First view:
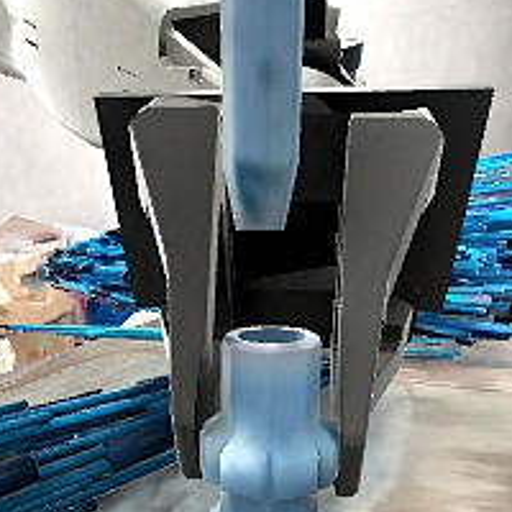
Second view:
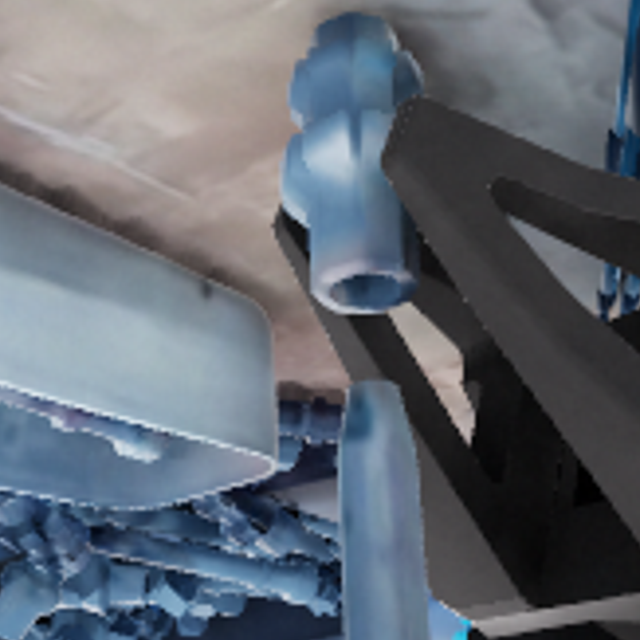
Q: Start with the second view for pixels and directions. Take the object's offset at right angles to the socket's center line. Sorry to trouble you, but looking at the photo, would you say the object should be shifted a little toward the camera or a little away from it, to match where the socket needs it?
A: away
